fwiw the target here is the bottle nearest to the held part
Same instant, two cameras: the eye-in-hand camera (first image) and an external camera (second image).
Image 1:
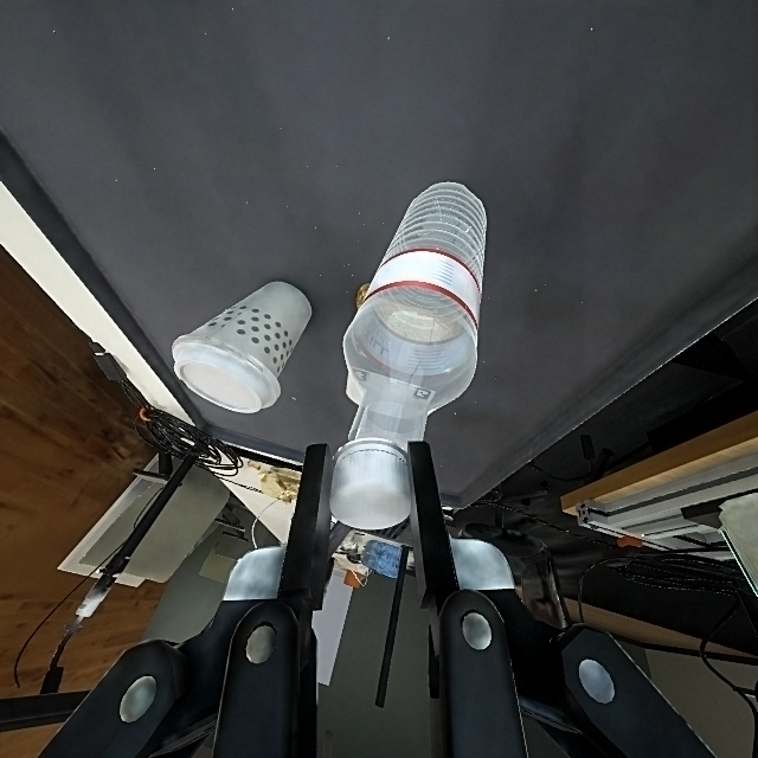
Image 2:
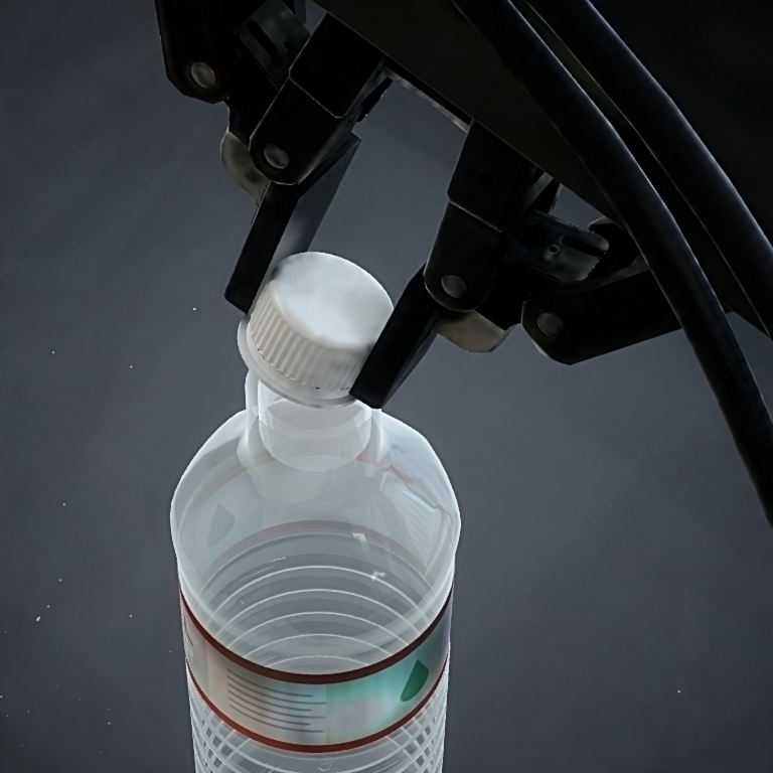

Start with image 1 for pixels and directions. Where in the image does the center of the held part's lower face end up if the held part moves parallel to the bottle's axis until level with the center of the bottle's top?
[376, 447]
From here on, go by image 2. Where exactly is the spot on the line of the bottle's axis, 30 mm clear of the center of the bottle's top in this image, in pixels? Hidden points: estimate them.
[315, 282]
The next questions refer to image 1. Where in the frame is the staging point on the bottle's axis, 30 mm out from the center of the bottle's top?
[360, 541]
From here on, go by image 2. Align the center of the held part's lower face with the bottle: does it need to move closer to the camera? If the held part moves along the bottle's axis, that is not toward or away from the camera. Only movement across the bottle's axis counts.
Yes
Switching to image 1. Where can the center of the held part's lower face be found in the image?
[371, 464]
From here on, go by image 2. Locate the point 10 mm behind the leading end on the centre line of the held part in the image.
[322, 321]
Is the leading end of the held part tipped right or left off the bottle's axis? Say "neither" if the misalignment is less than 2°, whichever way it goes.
Left
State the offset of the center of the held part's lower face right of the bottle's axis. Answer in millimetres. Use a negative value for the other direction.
-2.2
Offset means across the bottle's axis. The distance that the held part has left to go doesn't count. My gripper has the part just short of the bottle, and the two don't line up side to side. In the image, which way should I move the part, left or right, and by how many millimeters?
Right, 2.2 mm
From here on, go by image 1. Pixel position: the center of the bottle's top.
[384, 449]
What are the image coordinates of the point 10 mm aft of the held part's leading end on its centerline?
[371, 490]
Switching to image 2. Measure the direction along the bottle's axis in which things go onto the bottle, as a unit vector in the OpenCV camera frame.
[-0.03, 0.62, 0.78]
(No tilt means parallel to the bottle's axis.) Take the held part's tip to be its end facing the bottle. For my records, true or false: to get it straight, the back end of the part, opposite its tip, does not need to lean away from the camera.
True
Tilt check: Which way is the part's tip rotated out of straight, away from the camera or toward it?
The tip is rotated 6° toward the camera.
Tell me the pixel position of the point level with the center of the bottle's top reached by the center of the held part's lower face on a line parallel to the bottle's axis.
[303, 377]
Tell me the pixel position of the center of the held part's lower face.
[303, 356]
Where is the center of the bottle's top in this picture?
[315, 384]
